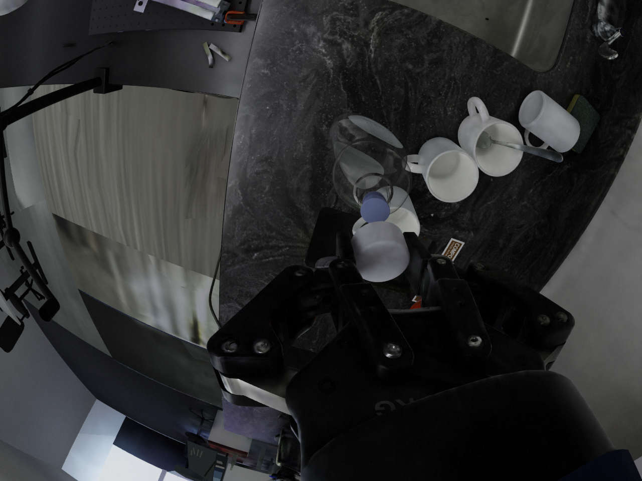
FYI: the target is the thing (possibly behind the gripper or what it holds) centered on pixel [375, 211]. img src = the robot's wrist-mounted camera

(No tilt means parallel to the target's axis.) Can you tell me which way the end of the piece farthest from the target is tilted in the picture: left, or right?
Right
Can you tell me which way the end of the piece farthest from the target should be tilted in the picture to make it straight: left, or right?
Left
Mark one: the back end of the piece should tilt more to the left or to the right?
left
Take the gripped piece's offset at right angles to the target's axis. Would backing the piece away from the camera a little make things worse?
Yes
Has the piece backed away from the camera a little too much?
Yes
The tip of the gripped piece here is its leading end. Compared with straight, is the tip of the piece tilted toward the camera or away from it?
The tip is tilted 7° toward the camera.
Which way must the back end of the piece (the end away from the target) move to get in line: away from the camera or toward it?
Toward it
